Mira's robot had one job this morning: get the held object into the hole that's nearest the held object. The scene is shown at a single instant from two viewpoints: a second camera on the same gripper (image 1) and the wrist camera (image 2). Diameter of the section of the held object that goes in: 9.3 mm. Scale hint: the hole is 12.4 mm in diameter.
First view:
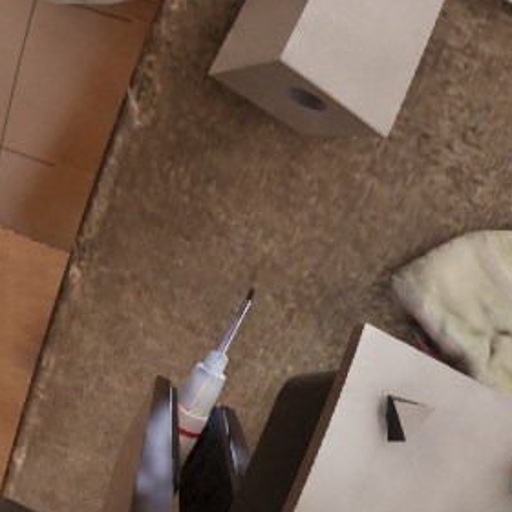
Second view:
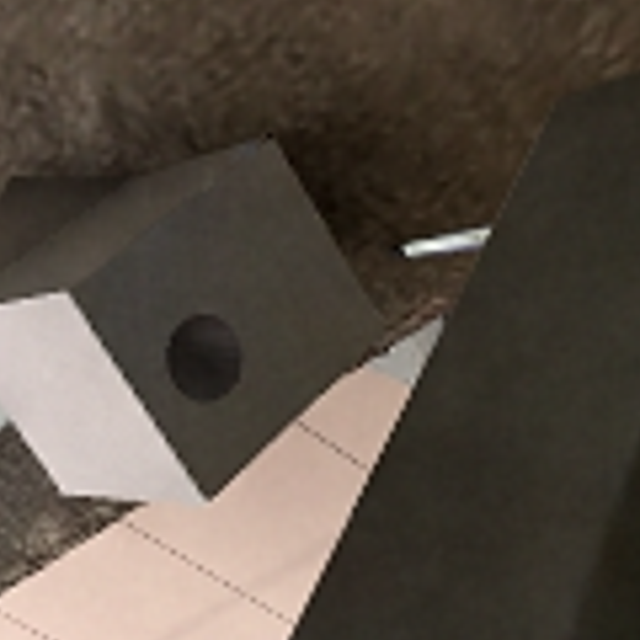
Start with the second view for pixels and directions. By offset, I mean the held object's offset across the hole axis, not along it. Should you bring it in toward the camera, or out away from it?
Out away from it

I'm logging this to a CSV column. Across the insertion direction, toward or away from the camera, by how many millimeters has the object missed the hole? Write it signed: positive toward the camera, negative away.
5

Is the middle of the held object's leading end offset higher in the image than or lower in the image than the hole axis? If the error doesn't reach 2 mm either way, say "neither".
higher

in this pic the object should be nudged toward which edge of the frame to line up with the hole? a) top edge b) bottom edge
b

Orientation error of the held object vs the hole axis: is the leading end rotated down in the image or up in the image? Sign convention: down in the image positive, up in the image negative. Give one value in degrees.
0
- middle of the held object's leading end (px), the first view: [253, 288]
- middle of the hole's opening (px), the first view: [305, 98]
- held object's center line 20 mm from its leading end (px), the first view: [218, 357]
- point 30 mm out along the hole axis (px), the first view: [254, 202]
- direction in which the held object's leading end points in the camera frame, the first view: [0.45, -0.89, -0.06]
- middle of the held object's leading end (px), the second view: [391, 253]
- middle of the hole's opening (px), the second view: [205, 358]
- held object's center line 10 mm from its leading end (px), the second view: [454, 242]
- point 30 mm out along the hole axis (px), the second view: [333, 346]
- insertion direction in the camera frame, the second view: [-0.59, 0.10, 0.80]
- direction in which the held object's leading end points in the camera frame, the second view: [-0.59, 0.10, 0.80]
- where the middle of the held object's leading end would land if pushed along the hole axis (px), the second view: [165, 292]
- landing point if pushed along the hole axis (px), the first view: [335, 120]

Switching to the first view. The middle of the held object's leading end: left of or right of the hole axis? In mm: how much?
9 mm right

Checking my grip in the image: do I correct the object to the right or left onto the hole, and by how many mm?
Left, 9 mm
